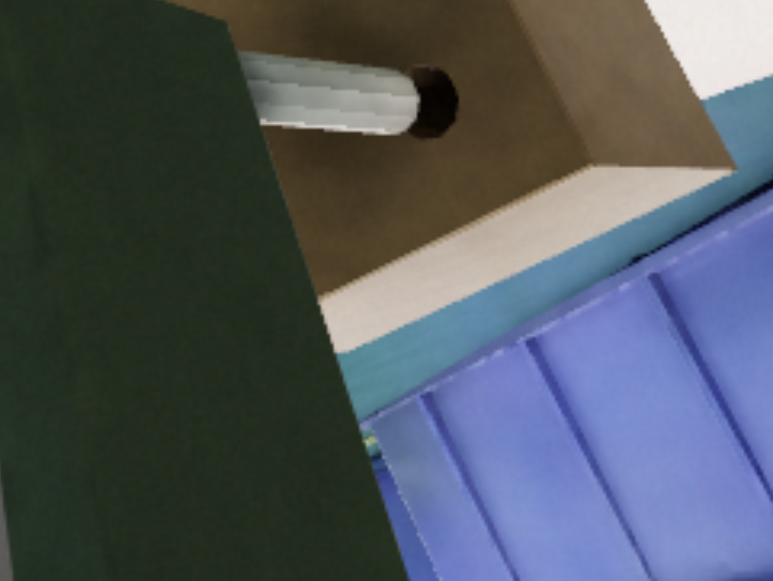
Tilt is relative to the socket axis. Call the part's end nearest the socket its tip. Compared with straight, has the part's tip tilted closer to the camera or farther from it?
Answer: Closer to the camera.

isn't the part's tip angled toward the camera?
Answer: yes

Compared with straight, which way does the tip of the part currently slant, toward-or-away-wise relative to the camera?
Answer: Toward the camera

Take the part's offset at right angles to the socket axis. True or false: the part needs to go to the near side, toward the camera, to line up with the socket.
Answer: True
